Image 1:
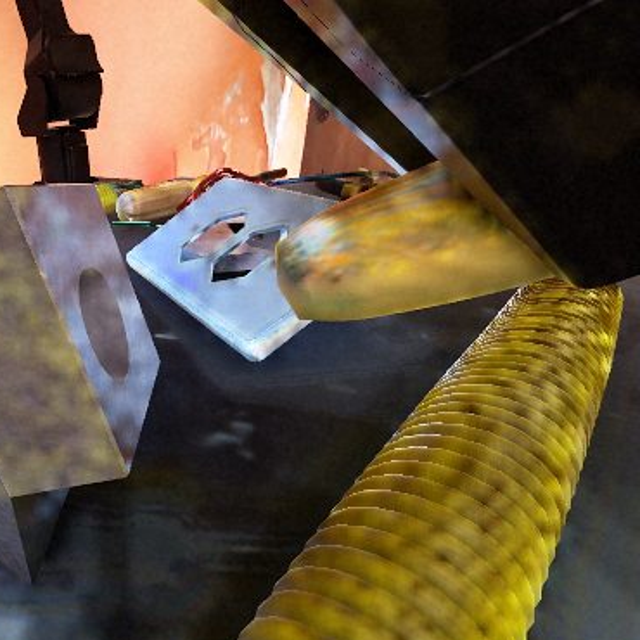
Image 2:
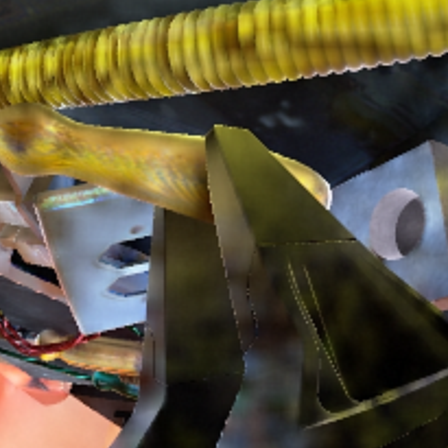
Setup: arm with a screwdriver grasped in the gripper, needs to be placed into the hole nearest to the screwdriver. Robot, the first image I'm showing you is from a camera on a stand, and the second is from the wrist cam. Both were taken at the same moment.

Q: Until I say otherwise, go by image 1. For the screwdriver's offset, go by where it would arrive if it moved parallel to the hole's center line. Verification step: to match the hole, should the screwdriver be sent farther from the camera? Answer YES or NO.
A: NO
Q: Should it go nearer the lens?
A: Yes
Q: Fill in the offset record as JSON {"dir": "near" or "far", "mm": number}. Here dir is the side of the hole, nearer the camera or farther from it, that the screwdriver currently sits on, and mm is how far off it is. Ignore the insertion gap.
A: {"dir": "far", "mm": 2.3}
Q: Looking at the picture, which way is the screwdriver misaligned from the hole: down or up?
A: Down
